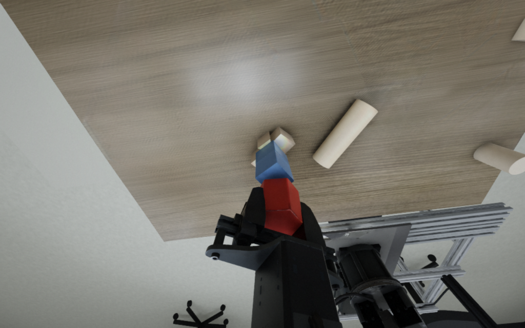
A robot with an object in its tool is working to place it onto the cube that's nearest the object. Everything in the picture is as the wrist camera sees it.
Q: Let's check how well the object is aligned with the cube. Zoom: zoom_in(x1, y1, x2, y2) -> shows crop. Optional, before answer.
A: zoom_in(220, 140, 330, 250)
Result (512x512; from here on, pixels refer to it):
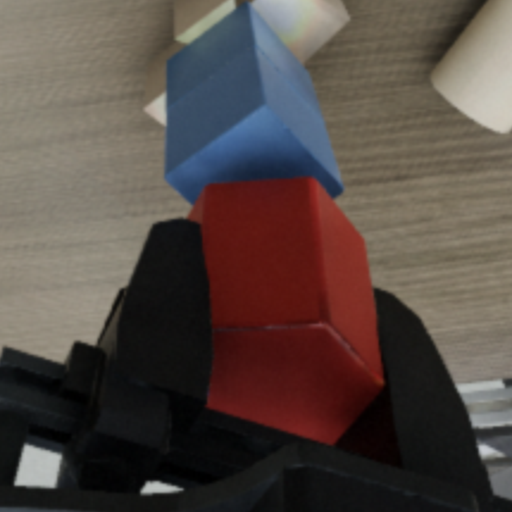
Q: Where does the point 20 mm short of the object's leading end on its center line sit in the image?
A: [267, 312]
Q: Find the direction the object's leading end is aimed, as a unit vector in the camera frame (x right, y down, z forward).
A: [0.06, -0.57, 0.82]
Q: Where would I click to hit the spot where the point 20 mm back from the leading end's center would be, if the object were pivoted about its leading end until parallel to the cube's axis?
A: [275, 306]
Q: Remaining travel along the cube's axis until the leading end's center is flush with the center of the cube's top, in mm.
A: 5.6 mm
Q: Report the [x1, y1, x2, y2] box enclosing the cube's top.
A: [161, 103, 348, 259]
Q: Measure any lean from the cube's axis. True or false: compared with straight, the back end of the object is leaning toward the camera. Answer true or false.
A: false
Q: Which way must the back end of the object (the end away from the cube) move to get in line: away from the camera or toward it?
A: Toward it
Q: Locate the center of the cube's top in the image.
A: [255, 185]
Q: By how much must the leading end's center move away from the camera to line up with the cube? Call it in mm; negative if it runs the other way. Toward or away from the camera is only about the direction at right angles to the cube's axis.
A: -12.8
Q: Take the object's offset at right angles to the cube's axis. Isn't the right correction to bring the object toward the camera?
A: Yes
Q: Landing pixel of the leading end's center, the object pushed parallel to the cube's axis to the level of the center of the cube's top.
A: [263, 230]
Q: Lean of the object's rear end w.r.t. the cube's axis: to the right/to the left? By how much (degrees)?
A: 6° left
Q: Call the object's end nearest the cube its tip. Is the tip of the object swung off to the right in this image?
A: Yes.
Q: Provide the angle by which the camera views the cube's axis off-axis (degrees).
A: 35
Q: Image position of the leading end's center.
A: [266, 245]
